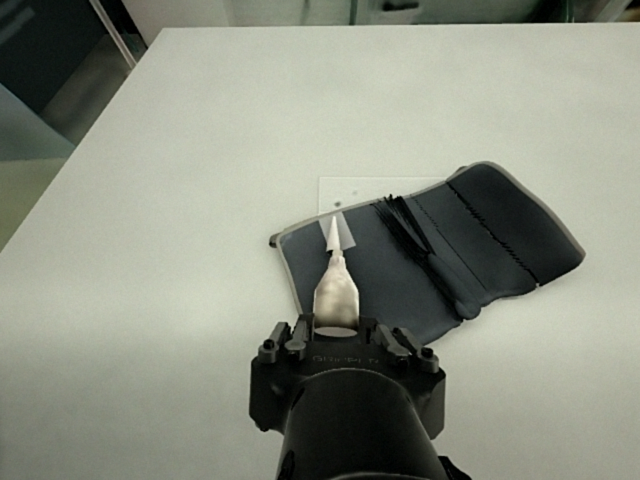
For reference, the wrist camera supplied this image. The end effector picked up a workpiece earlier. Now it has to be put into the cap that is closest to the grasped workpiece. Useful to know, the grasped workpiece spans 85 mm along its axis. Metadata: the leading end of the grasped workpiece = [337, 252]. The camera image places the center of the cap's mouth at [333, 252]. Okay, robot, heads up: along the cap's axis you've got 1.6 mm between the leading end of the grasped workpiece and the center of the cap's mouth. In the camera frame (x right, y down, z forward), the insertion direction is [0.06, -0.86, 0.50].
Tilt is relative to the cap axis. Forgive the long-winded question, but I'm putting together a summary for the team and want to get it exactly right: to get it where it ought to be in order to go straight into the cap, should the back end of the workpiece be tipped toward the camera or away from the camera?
Away

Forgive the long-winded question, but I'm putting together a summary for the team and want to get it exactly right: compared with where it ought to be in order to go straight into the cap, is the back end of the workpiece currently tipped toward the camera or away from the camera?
Toward

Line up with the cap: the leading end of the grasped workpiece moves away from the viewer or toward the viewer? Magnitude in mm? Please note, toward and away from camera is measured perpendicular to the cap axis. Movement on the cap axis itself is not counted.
Unclear from this view: somewhere between 3.0 mm toward and 8.0 mm away. I'd look again from closer, or from another side.
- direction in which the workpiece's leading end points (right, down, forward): [0.07, -0.83, 0.56]
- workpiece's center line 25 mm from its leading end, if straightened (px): [337, 272]
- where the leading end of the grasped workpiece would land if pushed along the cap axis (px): [337, 250]

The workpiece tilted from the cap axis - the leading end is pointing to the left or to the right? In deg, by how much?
0°
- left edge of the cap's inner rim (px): [327, 252]
